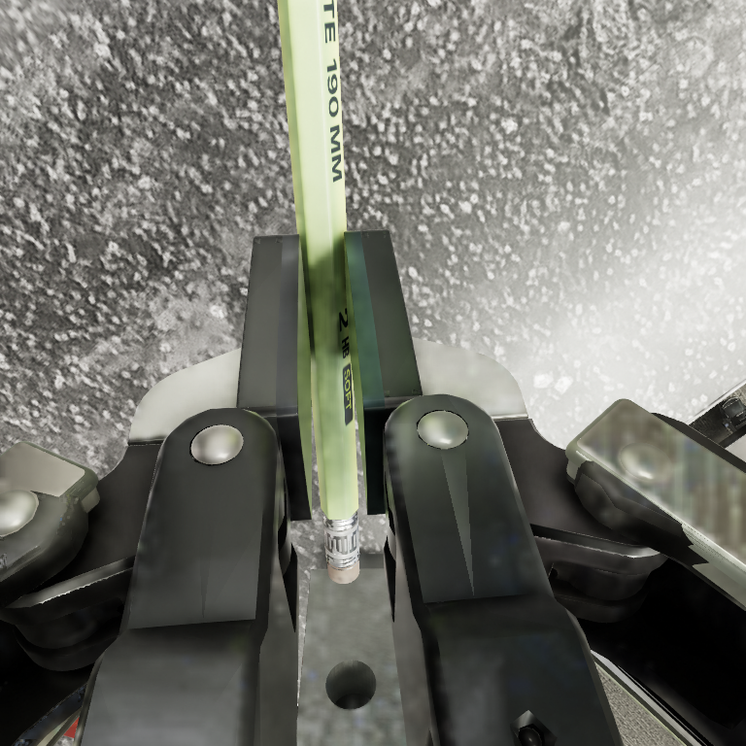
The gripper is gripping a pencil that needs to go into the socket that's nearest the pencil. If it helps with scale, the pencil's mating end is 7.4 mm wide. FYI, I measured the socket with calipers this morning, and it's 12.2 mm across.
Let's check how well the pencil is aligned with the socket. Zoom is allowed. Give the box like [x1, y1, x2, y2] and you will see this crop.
[170, 406, 510, 746]
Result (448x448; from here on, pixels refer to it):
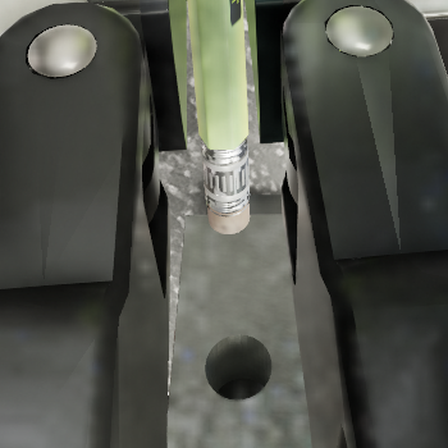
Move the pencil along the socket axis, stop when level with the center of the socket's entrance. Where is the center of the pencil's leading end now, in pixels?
x=238, y=331
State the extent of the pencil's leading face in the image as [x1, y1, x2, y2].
[208, 203, 249, 236]
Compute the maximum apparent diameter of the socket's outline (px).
67
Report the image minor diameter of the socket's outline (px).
64
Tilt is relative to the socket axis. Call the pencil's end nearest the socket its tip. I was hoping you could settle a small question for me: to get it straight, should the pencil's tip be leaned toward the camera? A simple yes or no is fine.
No
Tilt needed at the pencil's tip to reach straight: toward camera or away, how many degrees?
Away, 4°
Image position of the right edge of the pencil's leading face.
x=249, y=217
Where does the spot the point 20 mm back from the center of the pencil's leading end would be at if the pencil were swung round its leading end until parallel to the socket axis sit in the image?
x=222, y=138
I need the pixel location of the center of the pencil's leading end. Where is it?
x=229, y=219
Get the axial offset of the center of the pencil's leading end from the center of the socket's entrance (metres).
0.034
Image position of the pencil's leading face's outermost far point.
x=227, y=203
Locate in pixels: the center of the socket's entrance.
x=238, y=366
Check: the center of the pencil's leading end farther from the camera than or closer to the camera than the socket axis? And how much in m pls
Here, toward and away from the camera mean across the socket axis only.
0.007 m farther
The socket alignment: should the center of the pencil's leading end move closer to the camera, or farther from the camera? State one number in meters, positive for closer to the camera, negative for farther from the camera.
0.007
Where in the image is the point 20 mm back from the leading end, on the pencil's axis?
x=223, y=130
